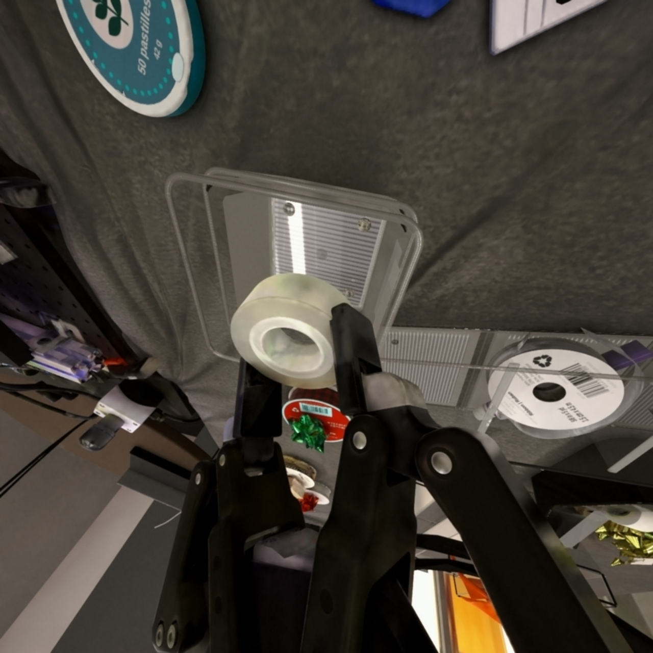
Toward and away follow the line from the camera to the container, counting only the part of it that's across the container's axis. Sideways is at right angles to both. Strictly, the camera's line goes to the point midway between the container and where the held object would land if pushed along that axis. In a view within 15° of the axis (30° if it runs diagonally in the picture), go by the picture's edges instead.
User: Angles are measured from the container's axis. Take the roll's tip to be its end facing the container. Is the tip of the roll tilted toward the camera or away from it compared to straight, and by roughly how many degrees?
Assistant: Toward the camera, 2°

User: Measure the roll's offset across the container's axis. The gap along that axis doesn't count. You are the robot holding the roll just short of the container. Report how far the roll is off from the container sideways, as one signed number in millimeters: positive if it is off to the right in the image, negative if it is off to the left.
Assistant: +11 mm

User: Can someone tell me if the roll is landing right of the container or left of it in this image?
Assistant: It's landing right of it.

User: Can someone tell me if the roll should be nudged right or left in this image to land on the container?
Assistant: It should be nudged left.

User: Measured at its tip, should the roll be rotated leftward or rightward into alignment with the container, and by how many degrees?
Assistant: Rightward, 3°
